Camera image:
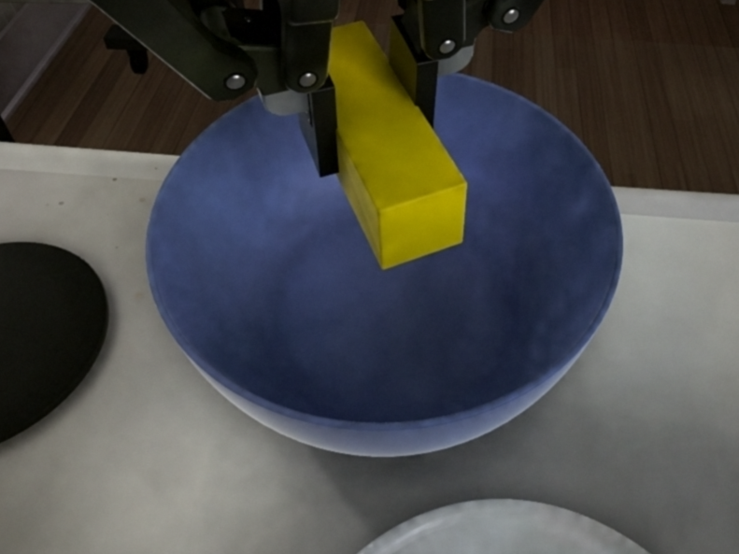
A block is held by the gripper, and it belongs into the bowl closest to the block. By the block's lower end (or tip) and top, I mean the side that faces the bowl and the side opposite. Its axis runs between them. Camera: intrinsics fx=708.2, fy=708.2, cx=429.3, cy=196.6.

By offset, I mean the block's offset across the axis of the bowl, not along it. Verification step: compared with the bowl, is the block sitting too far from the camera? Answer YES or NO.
NO
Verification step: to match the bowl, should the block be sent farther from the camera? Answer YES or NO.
YES
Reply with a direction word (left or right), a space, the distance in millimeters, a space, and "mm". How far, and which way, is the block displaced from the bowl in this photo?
left 4.4 mm
